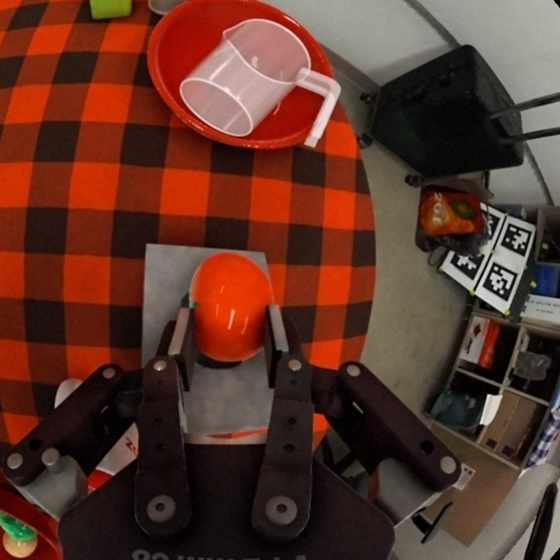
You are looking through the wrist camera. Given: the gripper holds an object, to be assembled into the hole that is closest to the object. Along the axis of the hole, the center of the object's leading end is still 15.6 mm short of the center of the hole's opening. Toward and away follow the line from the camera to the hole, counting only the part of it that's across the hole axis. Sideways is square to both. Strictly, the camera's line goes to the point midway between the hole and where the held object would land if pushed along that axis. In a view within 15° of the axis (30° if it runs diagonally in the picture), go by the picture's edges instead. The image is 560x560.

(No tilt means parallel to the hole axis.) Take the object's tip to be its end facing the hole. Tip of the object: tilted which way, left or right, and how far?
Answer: 7.4° to the right

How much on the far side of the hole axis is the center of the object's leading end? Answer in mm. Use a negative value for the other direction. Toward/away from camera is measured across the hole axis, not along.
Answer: -0.2
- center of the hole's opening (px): (219, 317)
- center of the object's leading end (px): (230, 308)
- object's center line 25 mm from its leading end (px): (237, 283)
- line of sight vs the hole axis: 28.8°
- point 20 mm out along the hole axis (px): (228, 301)
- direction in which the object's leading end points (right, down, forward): [-0.12, 0.55, 0.82]
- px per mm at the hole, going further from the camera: 1.5
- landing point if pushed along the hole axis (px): (222, 319)
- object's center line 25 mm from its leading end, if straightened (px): (244, 284)
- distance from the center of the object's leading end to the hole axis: 2.3 mm
